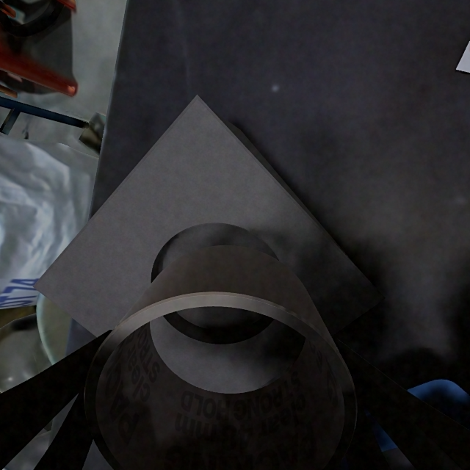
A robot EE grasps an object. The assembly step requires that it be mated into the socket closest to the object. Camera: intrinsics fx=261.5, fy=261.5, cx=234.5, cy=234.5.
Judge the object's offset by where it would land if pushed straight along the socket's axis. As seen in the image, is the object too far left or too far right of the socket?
Too far right
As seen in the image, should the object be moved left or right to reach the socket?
Left
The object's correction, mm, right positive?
-9.6 mm
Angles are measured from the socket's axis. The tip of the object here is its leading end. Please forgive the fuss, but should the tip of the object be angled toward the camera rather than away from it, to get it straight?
Yes
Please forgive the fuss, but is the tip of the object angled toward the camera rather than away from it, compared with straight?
No
